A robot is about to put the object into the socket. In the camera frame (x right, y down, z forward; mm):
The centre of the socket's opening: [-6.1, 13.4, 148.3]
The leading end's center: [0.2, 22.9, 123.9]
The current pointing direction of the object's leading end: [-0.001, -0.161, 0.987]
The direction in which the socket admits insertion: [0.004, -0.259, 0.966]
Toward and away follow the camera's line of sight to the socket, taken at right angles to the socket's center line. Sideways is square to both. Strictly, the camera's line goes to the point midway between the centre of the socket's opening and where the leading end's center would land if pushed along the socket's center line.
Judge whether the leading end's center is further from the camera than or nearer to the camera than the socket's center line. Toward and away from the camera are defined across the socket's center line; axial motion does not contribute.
Further

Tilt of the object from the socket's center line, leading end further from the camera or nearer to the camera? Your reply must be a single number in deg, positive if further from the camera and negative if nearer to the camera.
+6

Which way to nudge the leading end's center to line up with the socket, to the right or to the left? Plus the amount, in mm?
Left, 7 mm
